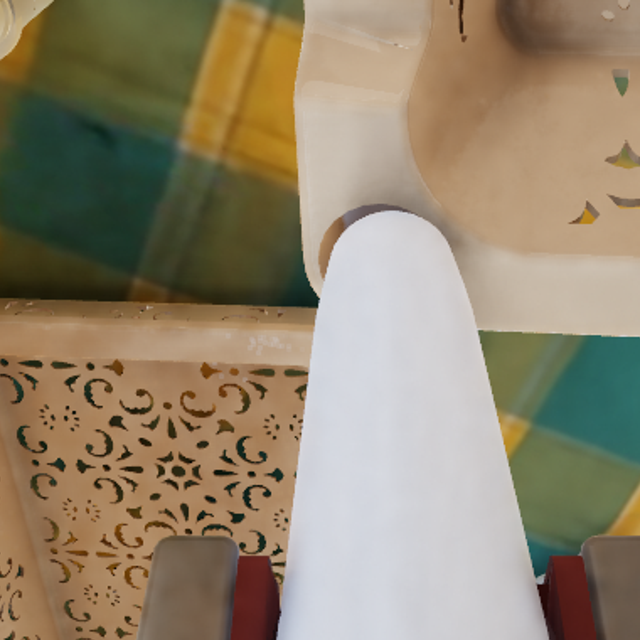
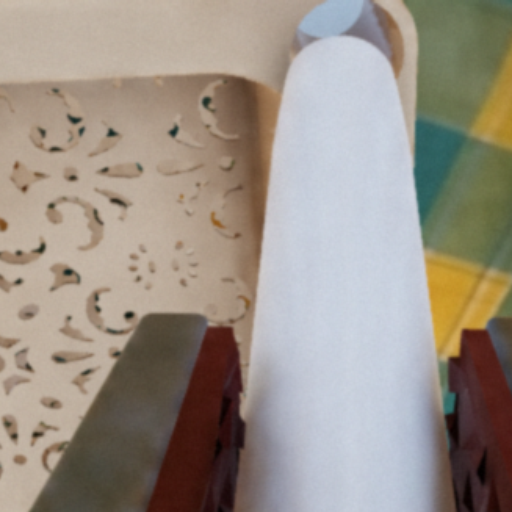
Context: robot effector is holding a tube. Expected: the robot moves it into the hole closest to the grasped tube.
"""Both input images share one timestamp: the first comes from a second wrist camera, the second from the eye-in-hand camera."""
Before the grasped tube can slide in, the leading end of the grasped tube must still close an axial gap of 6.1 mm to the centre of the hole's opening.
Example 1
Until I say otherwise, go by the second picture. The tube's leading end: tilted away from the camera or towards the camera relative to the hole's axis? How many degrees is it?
6 deg towards

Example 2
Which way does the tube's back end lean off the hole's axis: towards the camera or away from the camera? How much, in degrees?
6 deg away

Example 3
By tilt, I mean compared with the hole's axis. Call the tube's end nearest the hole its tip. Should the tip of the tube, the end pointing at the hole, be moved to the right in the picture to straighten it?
No

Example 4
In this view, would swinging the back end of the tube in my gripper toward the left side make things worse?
Yes

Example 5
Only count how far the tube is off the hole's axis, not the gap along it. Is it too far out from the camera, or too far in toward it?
Too far out from the camera, 1.6 mm.
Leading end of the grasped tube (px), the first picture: [391, 270]
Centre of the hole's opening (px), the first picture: [382, 262]
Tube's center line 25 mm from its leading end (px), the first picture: [396, 359]
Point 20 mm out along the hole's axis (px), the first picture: [365, 348]
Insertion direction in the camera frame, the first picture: [0.10, -0.58, 0.81]
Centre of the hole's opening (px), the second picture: [347, 55]
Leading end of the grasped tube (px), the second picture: [340, 86]
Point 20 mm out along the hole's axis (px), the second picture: [366, 106]
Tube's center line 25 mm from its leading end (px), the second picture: [341, 188]
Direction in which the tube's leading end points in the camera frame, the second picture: [-0.01, -0.67, 0.74]
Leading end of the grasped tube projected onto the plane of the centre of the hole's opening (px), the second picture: [335, 71]
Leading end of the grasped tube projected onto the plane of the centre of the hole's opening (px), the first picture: [395, 247]

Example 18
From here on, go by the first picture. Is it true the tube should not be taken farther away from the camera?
No

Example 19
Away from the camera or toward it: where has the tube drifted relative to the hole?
Toward it

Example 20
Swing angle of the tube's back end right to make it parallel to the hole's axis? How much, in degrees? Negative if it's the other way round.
-5
